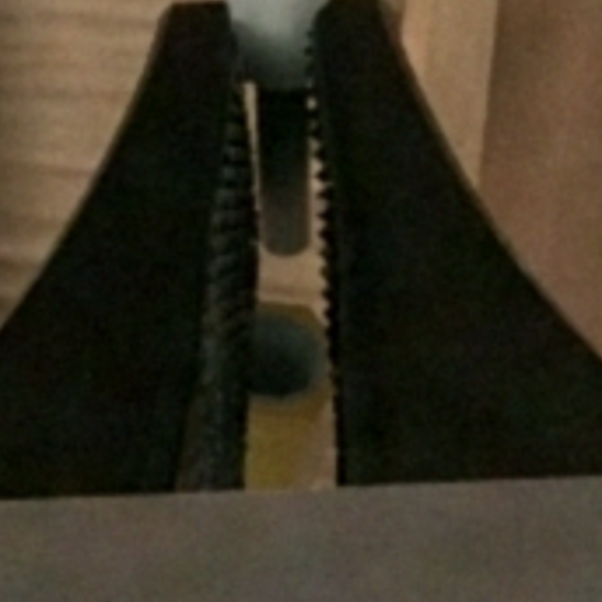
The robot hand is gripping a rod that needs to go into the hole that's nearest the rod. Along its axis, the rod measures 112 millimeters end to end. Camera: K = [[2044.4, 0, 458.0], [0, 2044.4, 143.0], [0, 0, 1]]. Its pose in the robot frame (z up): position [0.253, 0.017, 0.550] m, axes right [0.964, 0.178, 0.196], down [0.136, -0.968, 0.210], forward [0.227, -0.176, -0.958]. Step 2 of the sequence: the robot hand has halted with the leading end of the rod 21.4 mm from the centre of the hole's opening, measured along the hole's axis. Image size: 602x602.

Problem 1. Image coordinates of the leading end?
[285, 240]
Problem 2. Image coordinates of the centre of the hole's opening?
[269, 357]
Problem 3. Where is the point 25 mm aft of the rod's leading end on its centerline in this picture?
[280, 32]
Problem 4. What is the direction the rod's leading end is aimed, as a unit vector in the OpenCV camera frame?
[-0.04, 0.71, 0.70]
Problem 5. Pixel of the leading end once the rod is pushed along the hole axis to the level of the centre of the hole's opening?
[242, 388]
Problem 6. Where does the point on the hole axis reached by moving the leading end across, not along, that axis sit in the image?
[314, 209]
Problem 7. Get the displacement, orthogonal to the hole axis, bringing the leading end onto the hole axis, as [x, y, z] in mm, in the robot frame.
[2.7, 2.3, -3.7]
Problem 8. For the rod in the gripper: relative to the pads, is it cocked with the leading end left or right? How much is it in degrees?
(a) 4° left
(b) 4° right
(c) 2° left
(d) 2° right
c
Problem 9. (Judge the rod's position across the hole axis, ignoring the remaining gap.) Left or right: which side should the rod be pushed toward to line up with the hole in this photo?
right
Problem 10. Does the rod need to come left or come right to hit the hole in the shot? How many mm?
Right, 1.7 mm
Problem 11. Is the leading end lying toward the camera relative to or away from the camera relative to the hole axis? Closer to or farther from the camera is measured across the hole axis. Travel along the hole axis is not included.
toward
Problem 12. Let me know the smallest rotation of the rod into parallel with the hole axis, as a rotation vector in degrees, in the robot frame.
[0, 7, -11]
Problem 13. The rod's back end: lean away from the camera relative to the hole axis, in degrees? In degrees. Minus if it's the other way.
-3
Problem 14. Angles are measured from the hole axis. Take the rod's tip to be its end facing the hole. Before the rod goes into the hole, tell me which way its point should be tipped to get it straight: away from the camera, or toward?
Toward
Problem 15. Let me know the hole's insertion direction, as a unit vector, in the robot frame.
[0.00, -0.84, -0.54]
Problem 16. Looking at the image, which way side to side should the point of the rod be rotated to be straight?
Left
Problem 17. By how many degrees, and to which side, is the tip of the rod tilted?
12° to the right
